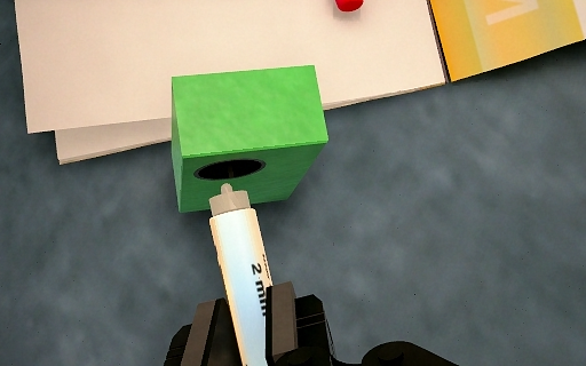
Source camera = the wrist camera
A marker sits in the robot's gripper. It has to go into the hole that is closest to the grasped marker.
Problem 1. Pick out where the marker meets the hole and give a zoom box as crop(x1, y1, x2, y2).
crop(100, 120, 310, 330)
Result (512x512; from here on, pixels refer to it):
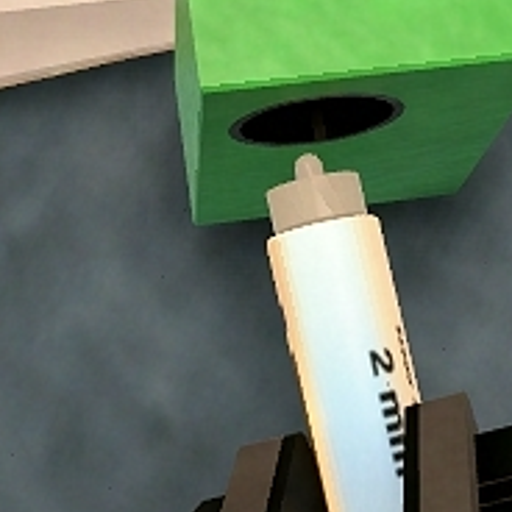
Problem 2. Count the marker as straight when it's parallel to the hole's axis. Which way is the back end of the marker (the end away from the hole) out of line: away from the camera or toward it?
Away from the camera
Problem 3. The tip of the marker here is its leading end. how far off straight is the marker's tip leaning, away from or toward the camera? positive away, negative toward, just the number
-4.8°
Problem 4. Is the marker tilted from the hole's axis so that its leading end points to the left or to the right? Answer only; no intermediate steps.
left
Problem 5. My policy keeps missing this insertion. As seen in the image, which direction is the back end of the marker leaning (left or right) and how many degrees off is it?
Right, 4.2 degrees
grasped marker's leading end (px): (305, 154)
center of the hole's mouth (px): (317, 120)
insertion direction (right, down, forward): [-0.17, -0.96, 0.23]
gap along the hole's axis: 3.7 mm
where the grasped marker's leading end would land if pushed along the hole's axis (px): (301, 124)
